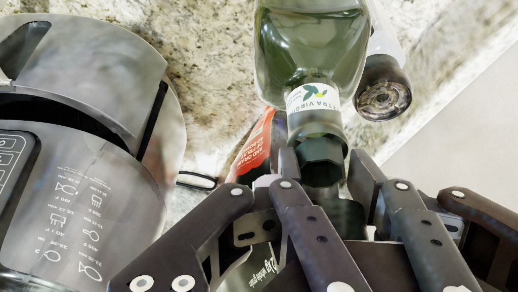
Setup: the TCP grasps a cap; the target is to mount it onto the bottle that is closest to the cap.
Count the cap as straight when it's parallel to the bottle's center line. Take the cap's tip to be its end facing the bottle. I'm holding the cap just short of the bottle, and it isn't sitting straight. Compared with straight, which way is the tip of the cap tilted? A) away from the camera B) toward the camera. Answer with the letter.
B

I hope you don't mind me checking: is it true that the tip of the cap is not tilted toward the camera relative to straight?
No

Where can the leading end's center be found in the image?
(328, 210)

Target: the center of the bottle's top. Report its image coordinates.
(320, 174)

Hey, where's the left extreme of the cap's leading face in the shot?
(293, 212)

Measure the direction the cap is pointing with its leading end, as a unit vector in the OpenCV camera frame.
[0.01, -0.87, 0.50]

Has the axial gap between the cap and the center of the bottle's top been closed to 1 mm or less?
No

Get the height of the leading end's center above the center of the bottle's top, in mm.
19.6

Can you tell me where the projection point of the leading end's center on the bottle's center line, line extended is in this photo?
(323, 210)

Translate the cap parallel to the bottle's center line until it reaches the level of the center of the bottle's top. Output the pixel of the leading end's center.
(323, 174)
